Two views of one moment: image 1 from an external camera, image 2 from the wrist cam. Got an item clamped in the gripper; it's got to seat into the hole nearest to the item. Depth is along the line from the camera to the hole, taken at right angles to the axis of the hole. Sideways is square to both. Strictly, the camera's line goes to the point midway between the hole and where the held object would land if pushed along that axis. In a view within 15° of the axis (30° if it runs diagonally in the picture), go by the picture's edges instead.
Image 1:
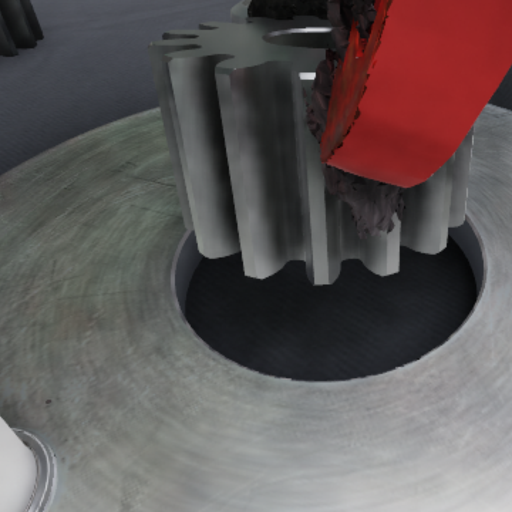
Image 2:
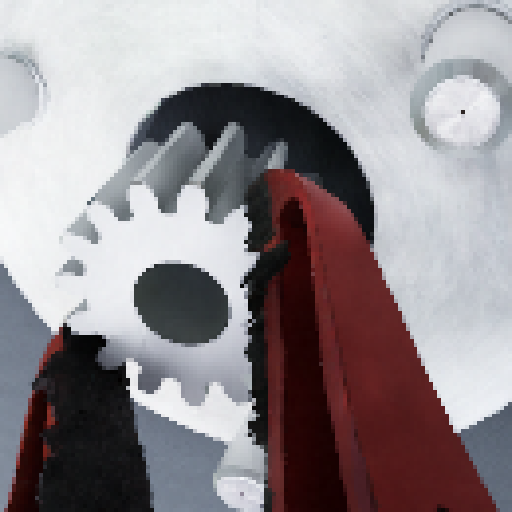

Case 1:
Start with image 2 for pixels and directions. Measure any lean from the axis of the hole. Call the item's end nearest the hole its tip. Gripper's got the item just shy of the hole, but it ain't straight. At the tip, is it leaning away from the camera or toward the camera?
Away

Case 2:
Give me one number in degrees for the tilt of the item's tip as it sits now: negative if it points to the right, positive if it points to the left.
+5°
